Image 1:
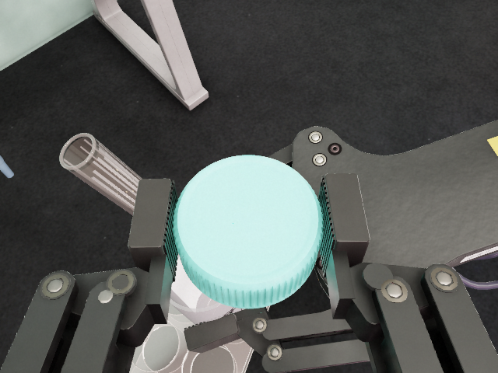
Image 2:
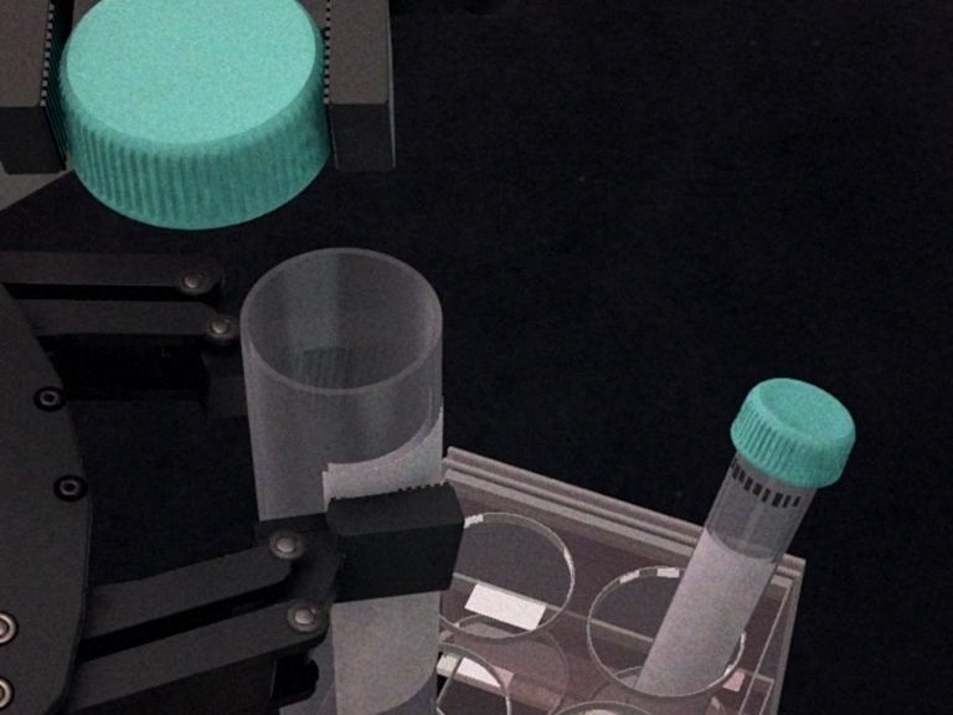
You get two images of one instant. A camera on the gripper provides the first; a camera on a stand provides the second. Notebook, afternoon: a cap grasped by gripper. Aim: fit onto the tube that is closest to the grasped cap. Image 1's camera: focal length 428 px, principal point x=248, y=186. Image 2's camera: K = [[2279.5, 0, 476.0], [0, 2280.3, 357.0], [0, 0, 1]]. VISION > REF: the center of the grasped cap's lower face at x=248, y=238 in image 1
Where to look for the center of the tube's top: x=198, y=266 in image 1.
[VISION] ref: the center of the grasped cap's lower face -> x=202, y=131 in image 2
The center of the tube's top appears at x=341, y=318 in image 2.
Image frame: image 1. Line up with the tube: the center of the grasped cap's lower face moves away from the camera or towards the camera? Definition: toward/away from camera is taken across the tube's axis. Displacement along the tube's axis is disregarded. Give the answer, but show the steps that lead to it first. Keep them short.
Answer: Image 1: leading end at x=248, y=238, tube at x=198, y=266
Image 2: leading end at x=202, y=131, tube at x=341, y=318
Let g be the gap along the axis, d the offset away from image 1's camera, and s the offset to the right in image 1
s ≈ 15.3 mm
In image 1 it looks 0.5 mm out along the axis: 0.29 g + 0.94 d - 0.18 s = 0.5
In image 2 it looks 25.1 mm out along the axis: 0.68 g - 0.72 d - 0.15 s = 25.1
Solving: g = 33.1 mm, d = -6.8 mm
So: Away

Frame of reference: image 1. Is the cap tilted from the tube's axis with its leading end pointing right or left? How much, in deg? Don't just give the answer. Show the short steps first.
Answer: Leading end at x=248, y=238
10 mm back along its center line: x=247, y=222
If it were straight, that would be at x=247, y=224
The difference has a component of 1.3 px right
At about 4.43 px/mm, that's 1.3 / 4.43 = 0.3 mm
Its tail end leans asin(0.3 / 10) = 2° that way, so its leading end points left
So: 2° left

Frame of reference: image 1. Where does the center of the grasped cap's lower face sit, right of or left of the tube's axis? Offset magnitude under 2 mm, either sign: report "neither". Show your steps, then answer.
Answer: Leading end at x=248, y=238, tube at x=198, y=266
Gap along the axis ≈ 33.2 mm
Pushed straight on, it lands at x=250, y=272
Its miss has a component of 48.6 px right
Scale that way ≈ 3.17 px/mm
Offset = 48.6 / 3.17 = 15.3 mm
So: Right

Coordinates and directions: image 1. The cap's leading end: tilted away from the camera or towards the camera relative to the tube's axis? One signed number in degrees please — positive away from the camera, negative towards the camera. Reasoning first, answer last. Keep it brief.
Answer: If it were straight, the cap would be seen about 19° from end-on
It's seen about 22° from end-on
Its tail end leans 22 - 19 = 3° away from the camera, so its leading end points towards the camera
So: -3
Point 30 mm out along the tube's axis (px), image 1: x=183, y=236
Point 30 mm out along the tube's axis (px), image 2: x=332, y=160
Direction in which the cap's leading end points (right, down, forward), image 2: [0.01, 0.62, 0.78]
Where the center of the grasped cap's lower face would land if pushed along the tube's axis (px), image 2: x=222, y=307

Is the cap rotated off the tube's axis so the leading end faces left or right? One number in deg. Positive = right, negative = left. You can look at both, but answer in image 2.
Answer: 1

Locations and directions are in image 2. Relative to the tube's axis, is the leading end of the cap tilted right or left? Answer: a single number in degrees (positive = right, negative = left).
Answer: 1

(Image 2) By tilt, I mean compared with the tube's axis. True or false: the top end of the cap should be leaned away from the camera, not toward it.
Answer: True

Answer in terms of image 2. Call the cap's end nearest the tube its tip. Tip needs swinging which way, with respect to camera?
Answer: Toward the camera.

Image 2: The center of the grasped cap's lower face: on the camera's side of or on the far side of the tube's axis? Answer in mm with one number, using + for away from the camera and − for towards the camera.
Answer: 3.9

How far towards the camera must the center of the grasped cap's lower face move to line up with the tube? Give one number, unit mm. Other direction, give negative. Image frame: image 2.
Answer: 3.9
